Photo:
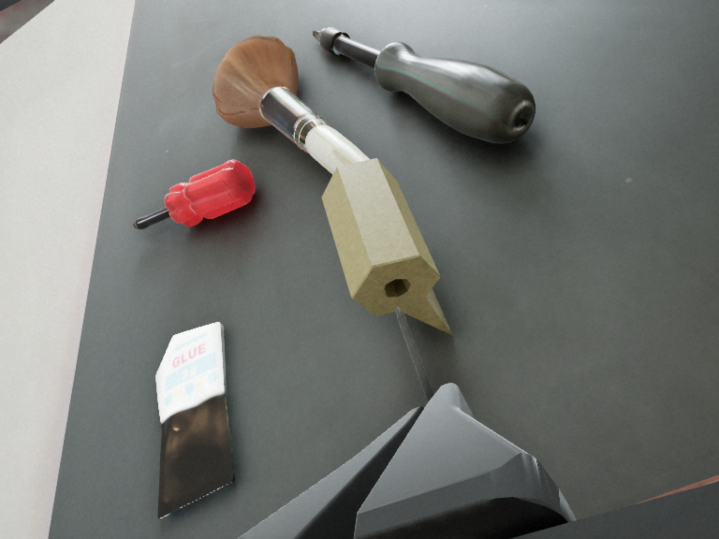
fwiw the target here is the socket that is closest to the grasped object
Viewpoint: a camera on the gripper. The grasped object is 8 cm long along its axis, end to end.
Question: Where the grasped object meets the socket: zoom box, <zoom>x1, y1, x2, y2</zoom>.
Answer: <zoom>280, 220, 470, 410</zoom>
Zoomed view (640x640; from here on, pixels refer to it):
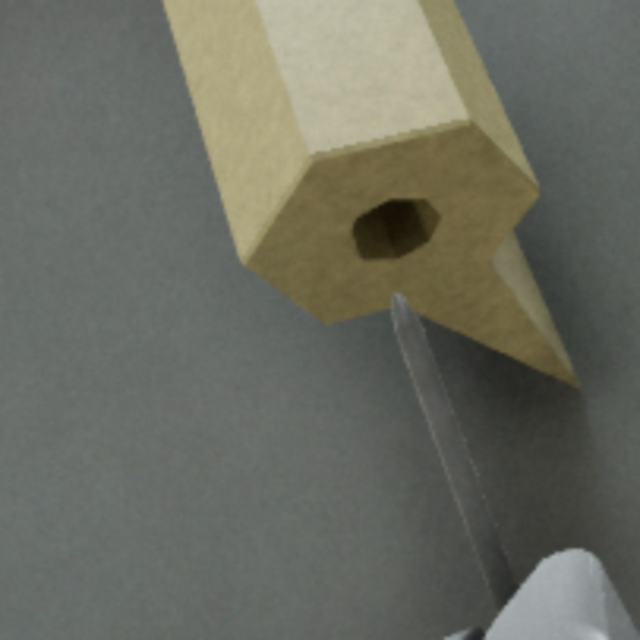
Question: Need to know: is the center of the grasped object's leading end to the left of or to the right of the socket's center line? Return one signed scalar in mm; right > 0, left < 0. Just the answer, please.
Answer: -1.6
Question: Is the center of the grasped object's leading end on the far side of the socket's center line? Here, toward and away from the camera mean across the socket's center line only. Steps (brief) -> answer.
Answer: Leading end at (396, 294), socket at (393, 230)
Gap along the axis ≈ 9.6 mm
Pushed straight in, it lands at (362, 203)
Its miss has a component of 35.6 px to the near side
Scale that way ≈ 7.2 px/mm
Offset = 35.6 / 7.2 = 4.9 mm
Answer: no
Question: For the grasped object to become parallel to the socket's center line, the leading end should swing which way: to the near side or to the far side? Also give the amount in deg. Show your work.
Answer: If it were straight, the grasped object would be seen about 56° from end-on
It's seen about 70° from end-on
Its back end leans 70 - 56 = 14° to the far side, so its leading end points to the near side
Answer: far side, 14 degrees
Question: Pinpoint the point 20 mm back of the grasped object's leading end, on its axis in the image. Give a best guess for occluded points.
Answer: (483, 534)
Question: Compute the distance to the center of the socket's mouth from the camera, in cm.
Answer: 14.7 cm
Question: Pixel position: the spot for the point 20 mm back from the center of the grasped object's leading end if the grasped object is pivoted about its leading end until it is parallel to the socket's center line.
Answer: (475, 511)
